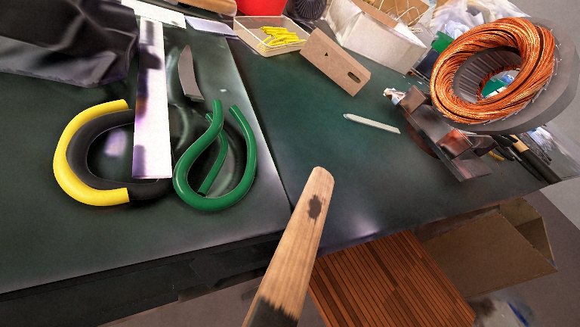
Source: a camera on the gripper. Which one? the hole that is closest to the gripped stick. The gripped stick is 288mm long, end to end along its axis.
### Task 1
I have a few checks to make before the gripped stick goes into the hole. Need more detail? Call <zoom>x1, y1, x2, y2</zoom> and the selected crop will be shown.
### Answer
<zoom>220, 20, 440, 240</zoom>
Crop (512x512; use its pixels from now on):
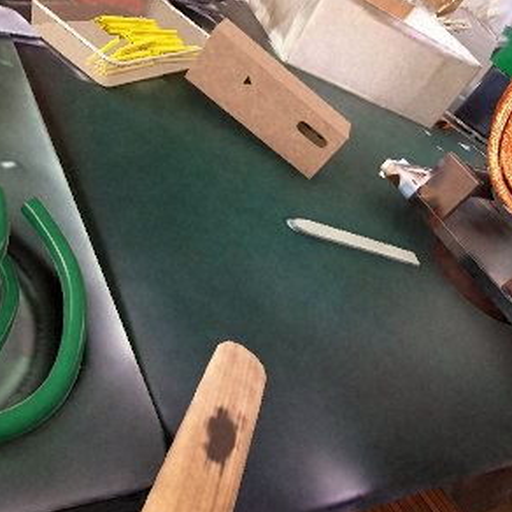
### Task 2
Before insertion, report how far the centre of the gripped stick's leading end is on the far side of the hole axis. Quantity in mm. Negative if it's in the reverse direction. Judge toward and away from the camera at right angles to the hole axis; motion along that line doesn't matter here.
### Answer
-1.7
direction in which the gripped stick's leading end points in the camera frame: [0.35, -0.66, 0.67]
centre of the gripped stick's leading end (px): [246, 350]
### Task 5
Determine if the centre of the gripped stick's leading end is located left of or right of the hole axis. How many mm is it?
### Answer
left, 1.4 mm
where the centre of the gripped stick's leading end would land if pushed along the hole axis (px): [310, 131]
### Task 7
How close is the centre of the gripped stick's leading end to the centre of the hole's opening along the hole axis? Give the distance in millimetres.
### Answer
Hard to tell at this size: roughly 223 to 265 mm. A closer look would settle it.
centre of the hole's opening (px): [311, 134]
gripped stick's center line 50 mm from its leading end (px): [206, 462]
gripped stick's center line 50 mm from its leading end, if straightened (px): [214, 457]
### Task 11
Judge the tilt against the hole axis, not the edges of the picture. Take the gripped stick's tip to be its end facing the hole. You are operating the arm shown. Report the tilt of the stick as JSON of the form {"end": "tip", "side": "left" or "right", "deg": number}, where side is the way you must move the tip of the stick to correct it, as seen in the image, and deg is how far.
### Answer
{"end": "tip", "side": "left", "deg": 2}
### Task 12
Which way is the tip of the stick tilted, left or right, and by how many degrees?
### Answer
Right, 2 degrees
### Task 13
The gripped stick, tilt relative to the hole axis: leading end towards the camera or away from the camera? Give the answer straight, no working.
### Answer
towards
